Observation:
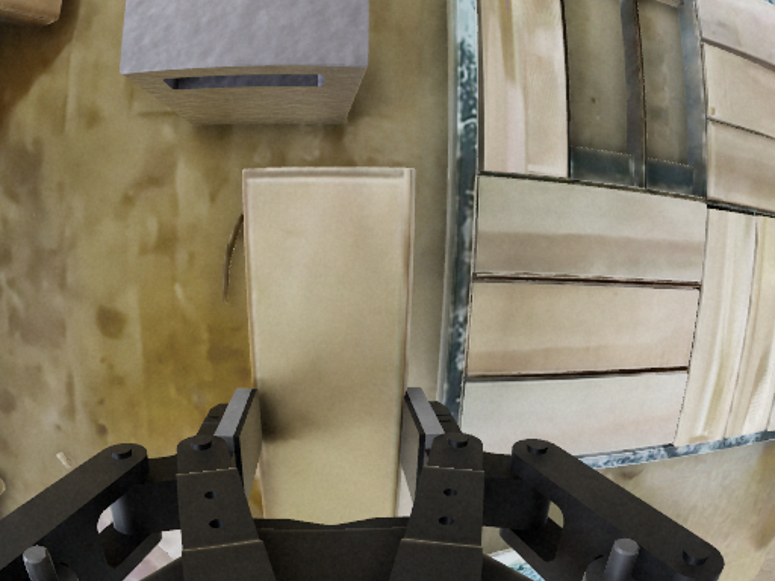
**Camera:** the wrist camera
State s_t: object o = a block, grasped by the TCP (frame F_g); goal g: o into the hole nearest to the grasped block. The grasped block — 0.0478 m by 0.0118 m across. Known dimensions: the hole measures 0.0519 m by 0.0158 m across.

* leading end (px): (327, 166)
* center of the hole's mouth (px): (244, 81)
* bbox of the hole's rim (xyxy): [161, 74, 324, 90]
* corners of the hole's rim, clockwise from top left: (161, 79), (324, 74), (322, 86), (173, 90)
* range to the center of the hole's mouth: 17.1 cm
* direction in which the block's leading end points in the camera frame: [0.00, -0.96, -0.30]
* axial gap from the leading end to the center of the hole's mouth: 31 mm
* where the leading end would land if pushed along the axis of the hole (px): (329, 60)

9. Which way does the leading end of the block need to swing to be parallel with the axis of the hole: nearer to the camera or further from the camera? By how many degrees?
5.5° further

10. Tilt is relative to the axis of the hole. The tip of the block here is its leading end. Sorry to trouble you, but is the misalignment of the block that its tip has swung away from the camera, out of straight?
No

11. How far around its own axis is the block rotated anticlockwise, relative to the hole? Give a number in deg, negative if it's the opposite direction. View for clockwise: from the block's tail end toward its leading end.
18.3

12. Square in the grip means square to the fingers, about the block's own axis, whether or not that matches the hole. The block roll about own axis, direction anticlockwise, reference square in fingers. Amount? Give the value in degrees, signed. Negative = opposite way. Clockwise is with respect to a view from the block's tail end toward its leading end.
16.5

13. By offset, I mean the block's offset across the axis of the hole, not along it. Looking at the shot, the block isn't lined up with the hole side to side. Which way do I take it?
Left

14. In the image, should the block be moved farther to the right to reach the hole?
No

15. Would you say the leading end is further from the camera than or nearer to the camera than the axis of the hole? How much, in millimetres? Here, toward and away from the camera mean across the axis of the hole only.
24 mm nearer

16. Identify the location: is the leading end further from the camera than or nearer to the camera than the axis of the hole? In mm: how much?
24 mm nearer

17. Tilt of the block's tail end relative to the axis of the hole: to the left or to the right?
right

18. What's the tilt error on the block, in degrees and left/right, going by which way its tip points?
1.7° left
